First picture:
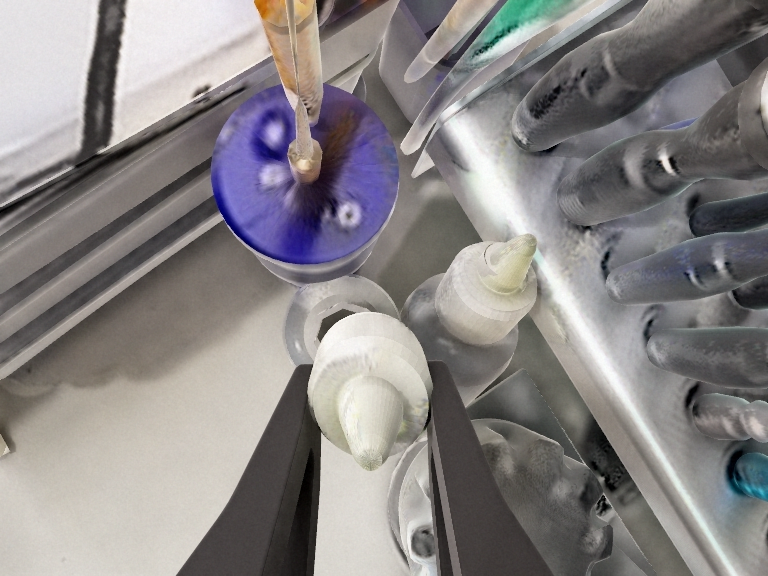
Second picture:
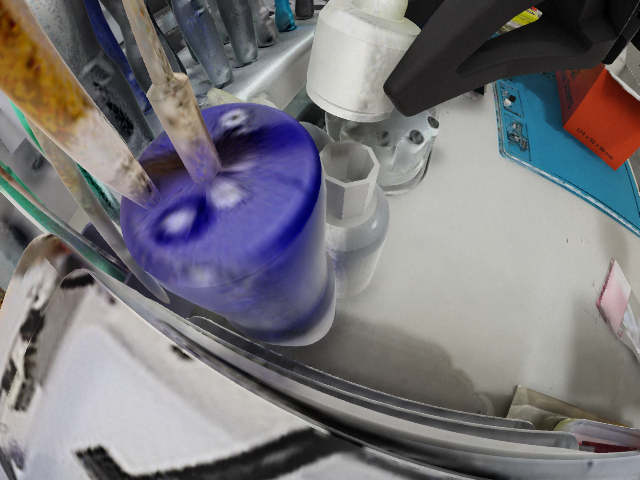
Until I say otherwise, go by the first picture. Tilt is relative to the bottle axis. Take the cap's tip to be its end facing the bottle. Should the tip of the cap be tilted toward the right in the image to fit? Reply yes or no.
no

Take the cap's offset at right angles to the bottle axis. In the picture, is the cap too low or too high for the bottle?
It's too low in the picture.

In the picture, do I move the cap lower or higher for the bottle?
Move it higher in the picture.

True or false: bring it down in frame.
False

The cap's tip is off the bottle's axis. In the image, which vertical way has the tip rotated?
Up

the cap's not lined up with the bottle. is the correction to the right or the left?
to the left
